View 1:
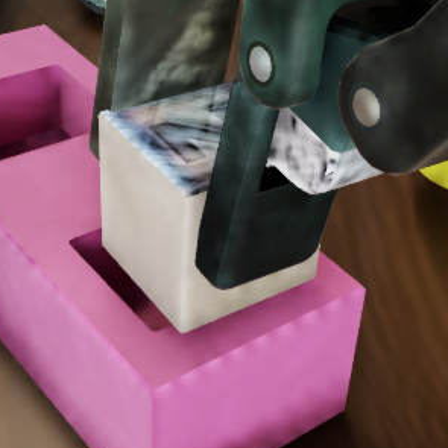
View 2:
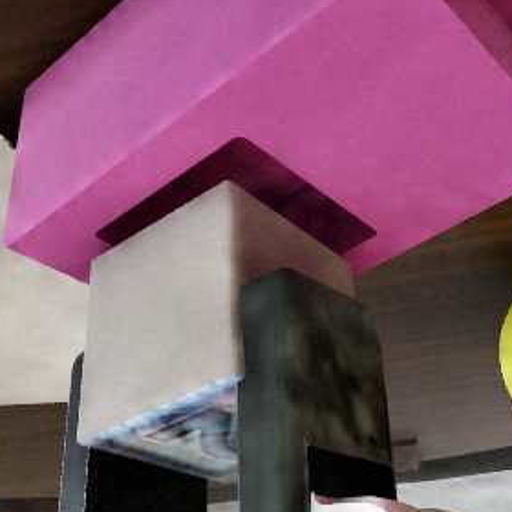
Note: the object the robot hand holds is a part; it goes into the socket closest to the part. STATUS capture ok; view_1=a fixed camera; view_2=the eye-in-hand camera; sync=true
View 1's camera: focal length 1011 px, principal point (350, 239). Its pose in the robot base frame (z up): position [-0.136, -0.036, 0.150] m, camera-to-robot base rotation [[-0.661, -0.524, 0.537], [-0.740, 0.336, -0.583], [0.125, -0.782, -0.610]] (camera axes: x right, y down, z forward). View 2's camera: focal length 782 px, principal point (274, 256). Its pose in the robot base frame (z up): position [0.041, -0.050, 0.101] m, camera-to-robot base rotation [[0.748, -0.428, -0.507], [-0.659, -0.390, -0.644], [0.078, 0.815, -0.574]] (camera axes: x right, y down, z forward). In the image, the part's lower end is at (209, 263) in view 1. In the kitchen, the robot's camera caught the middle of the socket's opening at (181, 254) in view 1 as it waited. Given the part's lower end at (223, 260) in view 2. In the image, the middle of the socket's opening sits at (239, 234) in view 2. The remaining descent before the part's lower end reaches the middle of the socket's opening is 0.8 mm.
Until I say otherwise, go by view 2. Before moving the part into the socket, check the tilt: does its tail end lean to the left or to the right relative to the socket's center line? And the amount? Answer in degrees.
0°
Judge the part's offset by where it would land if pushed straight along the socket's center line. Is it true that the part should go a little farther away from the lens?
No
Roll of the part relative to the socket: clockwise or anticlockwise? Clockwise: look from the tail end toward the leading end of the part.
clockwise
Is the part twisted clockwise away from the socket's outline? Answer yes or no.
Yes
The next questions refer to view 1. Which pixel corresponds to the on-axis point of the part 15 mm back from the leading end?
(213, 194)
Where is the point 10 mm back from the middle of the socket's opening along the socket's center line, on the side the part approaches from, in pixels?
(182, 210)
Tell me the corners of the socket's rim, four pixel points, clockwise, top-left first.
(64, 241), (204, 189), (296, 267), (153, 333)
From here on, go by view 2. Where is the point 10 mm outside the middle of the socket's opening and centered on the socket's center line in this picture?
(243, 292)
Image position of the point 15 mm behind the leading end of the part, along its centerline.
(228, 349)
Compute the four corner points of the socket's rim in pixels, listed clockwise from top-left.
(92, 235), (238, 132), (379, 233), (239, 309)
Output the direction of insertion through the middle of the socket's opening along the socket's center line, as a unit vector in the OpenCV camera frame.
[-0.08, -0.82, 0.57]
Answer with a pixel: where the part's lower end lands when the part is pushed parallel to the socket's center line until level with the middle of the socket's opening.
(223, 255)
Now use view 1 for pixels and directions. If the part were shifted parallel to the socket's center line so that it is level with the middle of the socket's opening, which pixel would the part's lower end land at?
(209, 266)
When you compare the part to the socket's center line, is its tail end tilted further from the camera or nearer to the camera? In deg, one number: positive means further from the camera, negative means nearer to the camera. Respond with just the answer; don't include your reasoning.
0
